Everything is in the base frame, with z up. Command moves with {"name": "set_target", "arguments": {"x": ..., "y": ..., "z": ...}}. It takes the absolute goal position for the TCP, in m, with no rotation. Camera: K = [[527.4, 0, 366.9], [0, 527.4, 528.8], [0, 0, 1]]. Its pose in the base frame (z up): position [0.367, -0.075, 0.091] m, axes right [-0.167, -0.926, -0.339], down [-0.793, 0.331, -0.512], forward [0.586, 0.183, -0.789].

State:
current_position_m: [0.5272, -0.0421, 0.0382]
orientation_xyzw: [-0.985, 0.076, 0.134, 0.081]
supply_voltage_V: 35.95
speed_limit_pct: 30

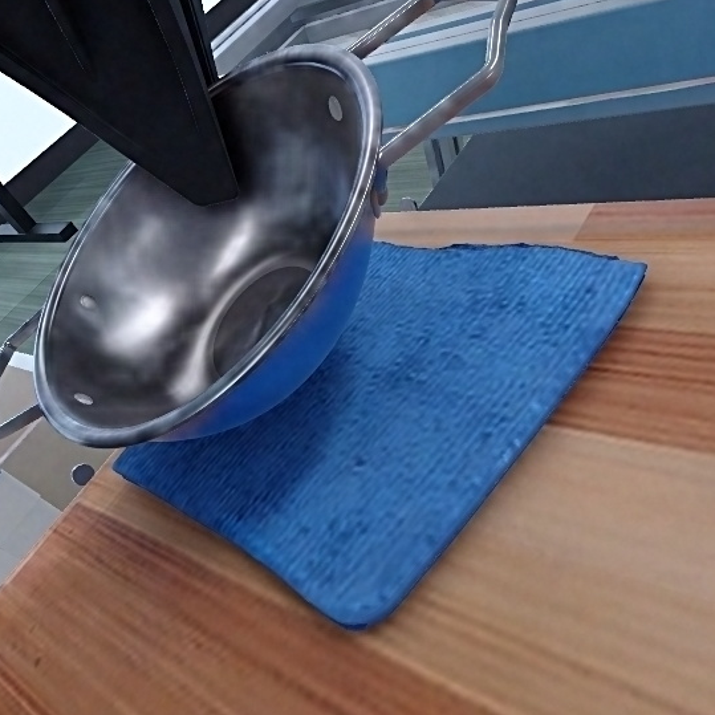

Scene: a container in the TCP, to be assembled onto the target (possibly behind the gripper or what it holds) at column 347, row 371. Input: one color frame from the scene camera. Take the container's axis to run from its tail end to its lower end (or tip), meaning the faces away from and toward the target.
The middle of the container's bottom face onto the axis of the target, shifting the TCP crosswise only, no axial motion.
{"name": "set_target", "arguments": {"x": 0.5152, "y": -0.0577, "z": 0.0382}}
